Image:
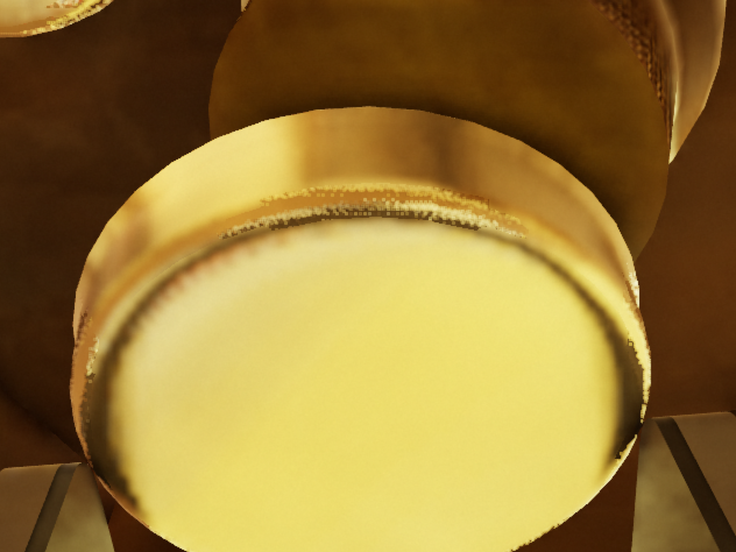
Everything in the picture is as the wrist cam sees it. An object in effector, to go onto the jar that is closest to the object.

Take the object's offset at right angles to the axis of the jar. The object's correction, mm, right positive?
0.8 mm
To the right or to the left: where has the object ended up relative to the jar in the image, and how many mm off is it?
To the left, 0.8 mm
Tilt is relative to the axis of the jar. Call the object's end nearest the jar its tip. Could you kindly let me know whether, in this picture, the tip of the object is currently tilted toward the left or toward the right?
The tip is tilted toward the left.
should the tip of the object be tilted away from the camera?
no
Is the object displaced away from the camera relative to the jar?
Yes
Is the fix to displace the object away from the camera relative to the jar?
No
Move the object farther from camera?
No
